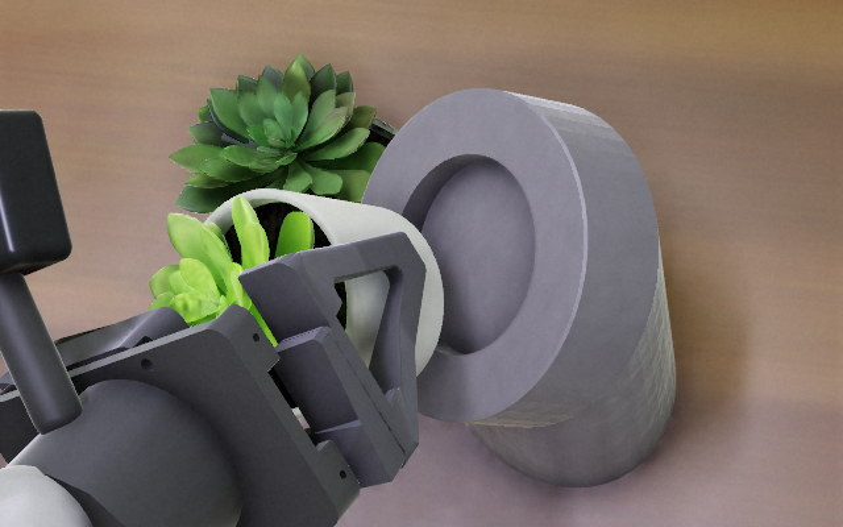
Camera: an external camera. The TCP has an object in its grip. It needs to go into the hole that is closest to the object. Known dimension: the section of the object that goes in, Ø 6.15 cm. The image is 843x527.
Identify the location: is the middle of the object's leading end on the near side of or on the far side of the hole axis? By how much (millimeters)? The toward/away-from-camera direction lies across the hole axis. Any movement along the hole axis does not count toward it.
Far side, 29.3 mm
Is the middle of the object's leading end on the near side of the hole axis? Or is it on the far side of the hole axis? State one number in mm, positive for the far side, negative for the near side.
+29.3
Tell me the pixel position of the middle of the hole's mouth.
(462, 254)
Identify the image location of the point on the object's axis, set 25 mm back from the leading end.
(320, 303)
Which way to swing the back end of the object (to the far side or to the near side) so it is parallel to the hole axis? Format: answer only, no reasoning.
Far side
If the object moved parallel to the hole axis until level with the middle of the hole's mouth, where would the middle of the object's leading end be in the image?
(390, 303)
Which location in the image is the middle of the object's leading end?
(372, 301)
